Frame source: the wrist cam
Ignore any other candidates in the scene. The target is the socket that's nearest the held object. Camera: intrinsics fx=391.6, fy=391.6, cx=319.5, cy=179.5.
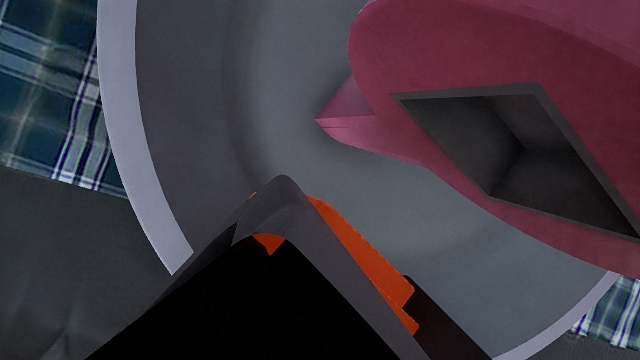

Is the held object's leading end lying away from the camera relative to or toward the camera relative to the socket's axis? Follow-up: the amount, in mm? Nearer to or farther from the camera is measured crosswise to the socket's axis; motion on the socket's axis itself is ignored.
9.8 mm away

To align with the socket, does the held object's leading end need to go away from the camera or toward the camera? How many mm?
9.8 mm toward

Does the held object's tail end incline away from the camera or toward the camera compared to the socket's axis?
Toward

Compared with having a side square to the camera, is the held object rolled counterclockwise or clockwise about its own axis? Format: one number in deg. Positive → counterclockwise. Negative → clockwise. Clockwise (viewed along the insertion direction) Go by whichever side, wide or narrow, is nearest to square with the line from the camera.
-28.4

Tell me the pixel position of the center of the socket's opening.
(503, 160)

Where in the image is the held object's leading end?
(343, 233)

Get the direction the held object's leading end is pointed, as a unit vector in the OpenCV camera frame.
[0.64, -0.74, 0.19]

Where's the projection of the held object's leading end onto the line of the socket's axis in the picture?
(408, 285)

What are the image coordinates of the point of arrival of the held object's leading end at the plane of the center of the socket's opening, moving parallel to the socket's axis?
(425, 129)
